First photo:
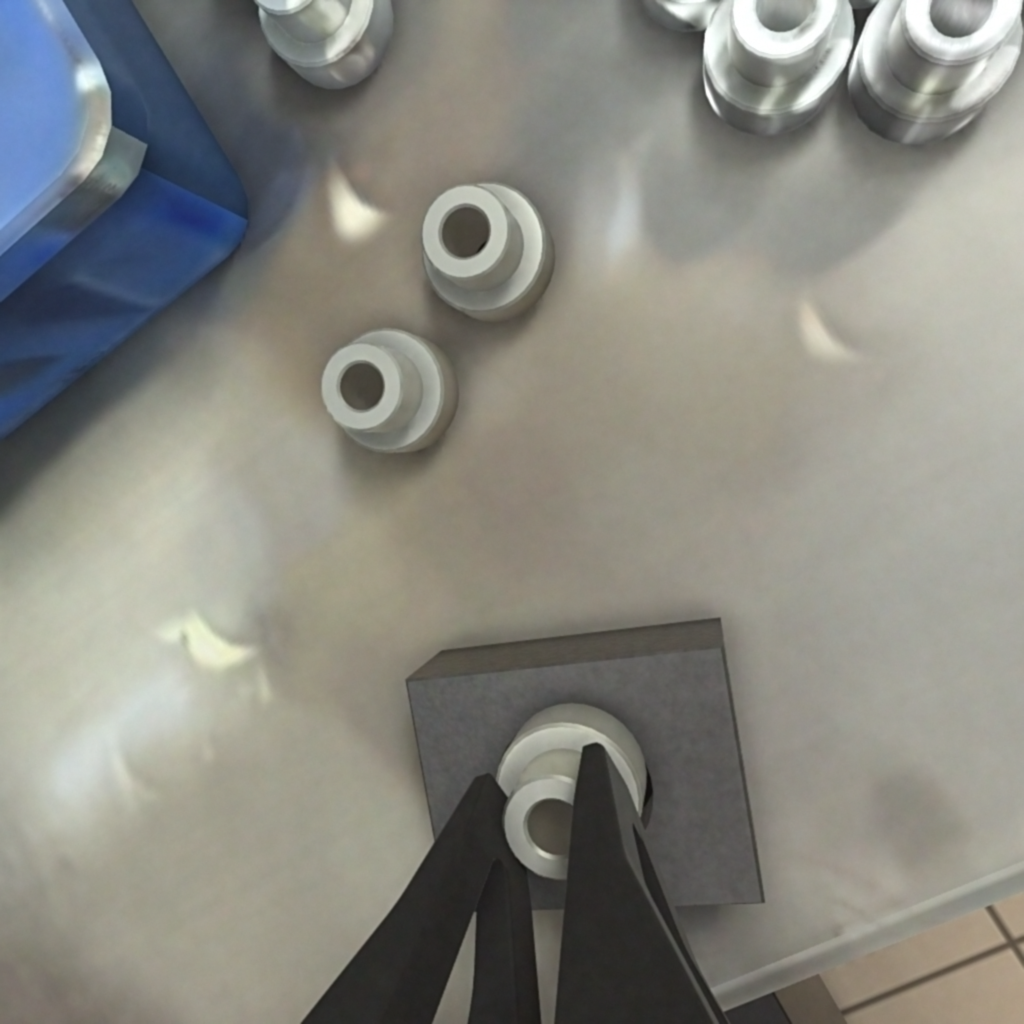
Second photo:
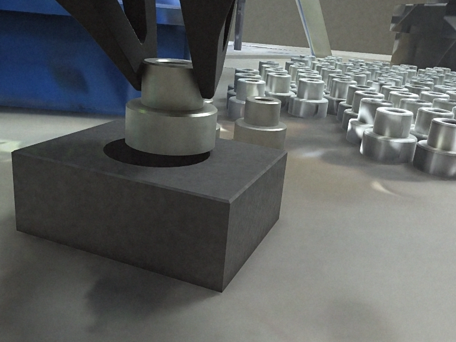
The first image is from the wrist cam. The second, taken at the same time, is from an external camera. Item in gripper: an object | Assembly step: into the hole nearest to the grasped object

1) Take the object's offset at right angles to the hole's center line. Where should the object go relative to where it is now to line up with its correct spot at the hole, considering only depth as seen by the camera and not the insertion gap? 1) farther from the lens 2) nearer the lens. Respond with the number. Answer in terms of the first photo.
1
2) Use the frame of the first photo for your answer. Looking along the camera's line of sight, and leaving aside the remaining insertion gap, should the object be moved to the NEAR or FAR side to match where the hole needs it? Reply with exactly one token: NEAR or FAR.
FAR
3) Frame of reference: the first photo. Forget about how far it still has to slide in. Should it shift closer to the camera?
No
